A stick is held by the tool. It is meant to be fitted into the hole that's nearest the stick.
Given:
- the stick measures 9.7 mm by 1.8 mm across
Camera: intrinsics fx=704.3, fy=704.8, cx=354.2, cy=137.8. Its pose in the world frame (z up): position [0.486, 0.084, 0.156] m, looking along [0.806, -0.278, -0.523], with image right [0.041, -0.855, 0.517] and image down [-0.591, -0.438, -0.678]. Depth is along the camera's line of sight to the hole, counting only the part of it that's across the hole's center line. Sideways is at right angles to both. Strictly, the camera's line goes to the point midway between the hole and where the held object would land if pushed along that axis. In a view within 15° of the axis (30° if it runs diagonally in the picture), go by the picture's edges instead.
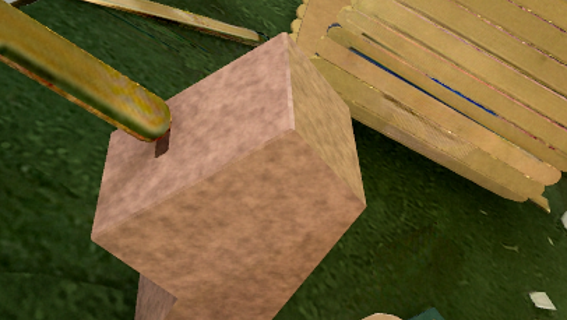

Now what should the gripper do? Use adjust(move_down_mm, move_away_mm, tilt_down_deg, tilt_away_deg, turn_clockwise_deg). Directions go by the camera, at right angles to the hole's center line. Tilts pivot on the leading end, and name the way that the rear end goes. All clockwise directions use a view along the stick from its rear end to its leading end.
adjust(1.6, 0.4, -10, -8, -27)
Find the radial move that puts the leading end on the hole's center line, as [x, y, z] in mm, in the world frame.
[-0.7, 0.6, -1.4]
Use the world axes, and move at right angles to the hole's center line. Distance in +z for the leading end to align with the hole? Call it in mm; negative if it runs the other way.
-1.4
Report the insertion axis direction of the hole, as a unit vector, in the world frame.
[0.18, -0.87, -0.47]
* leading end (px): (168, 129)
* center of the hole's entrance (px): (163, 135)
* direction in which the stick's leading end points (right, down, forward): [0.69, 0.49, 0.54]
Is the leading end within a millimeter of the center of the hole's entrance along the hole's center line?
yes
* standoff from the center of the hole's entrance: 0.3 mm
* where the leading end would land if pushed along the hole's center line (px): (169, 130)
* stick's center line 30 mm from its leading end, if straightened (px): (51, 25)
